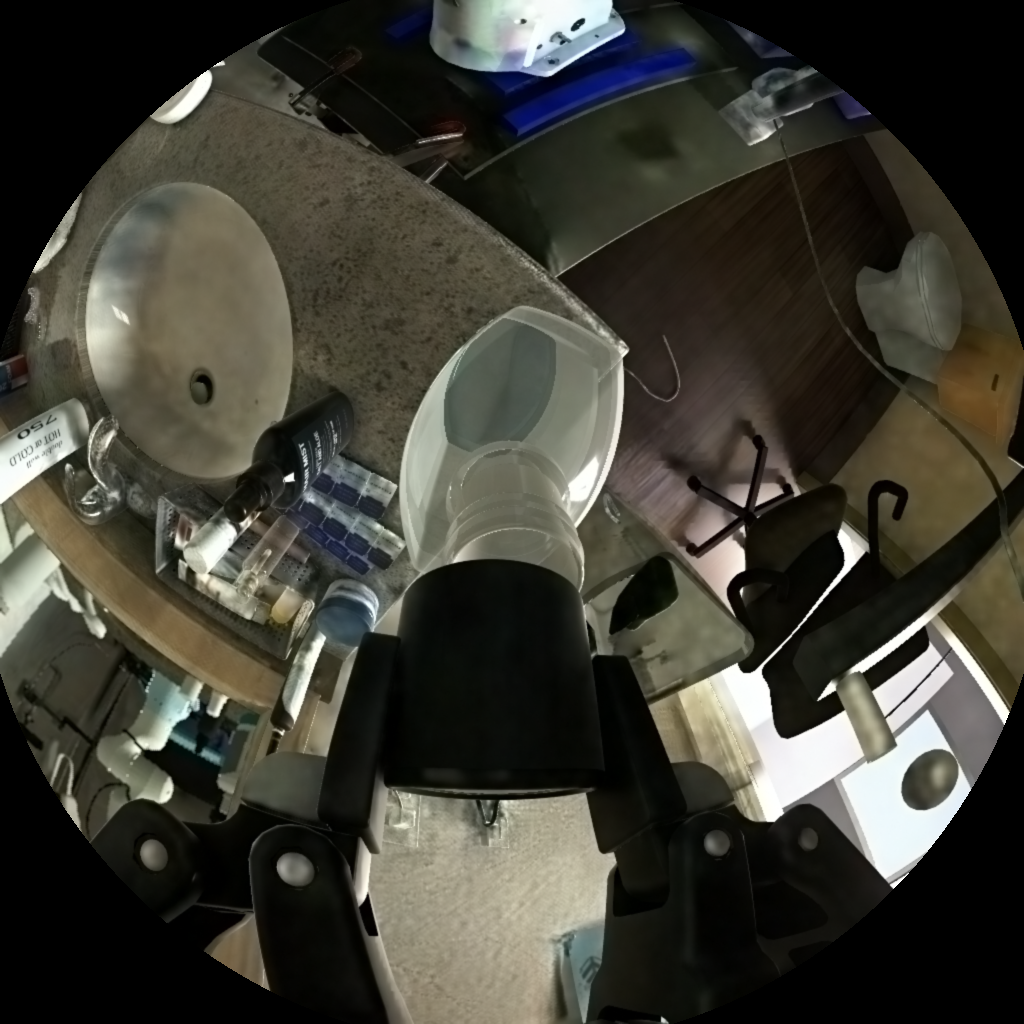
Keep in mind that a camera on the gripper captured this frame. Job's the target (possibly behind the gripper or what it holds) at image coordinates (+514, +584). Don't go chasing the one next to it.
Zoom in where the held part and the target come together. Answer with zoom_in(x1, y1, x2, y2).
zoom_in(320, 500, 710, 890)
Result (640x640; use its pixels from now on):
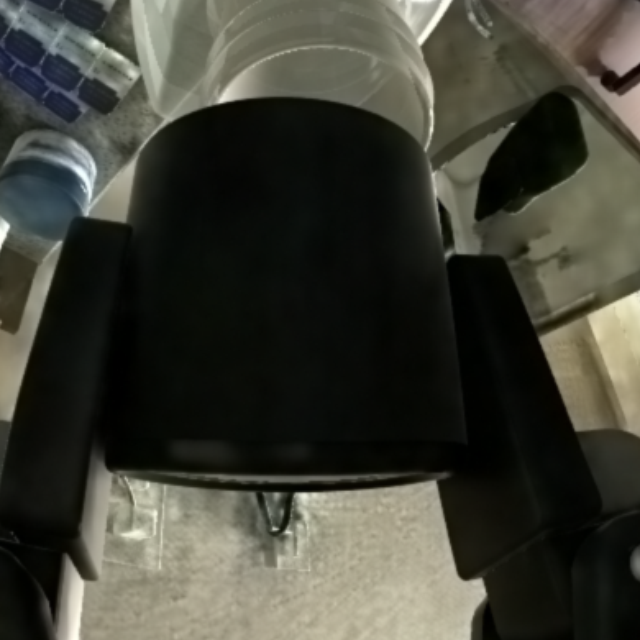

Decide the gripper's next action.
Swing the held part's tail end 2° right and 12° toward the camera, pivoting on its leading end. Shift the held part 5.6 mm right and 2.5 mm toward the camera. Then push it straight on.
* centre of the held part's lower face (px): (283, 187)
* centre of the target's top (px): (319, 138)
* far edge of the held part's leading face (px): (291, 249)
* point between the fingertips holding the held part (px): (281, 283)
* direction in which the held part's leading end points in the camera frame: [-0.02, -0.68, 0.73]
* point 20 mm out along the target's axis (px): (329, 244)
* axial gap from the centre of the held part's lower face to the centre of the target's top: 7.3 mm
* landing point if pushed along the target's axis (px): (282, 152)
